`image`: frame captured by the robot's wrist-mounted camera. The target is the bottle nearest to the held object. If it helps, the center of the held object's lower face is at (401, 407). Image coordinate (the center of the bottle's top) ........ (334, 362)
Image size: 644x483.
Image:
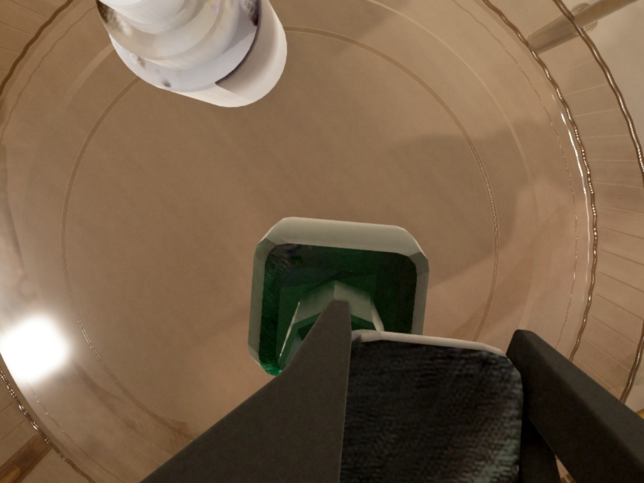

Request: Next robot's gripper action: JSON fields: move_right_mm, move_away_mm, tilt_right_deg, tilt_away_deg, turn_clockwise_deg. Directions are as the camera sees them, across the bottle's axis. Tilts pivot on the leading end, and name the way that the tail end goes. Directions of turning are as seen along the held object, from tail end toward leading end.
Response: {"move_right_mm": -13.1, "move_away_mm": -6.4, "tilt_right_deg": -4, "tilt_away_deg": 15, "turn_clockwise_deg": 0}
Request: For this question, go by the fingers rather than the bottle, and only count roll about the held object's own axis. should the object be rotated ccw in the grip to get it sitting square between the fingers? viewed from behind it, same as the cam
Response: no
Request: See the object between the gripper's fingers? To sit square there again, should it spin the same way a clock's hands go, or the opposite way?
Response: It should spin the same way as a clock's hands, by 3°.
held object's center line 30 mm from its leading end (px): (425, 429)
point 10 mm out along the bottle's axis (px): (333, 377)
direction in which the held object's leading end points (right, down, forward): [0.00, 0.13, 0.99]
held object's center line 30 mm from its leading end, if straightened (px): (417, 481)
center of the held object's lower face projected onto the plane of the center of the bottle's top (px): (397, 386)
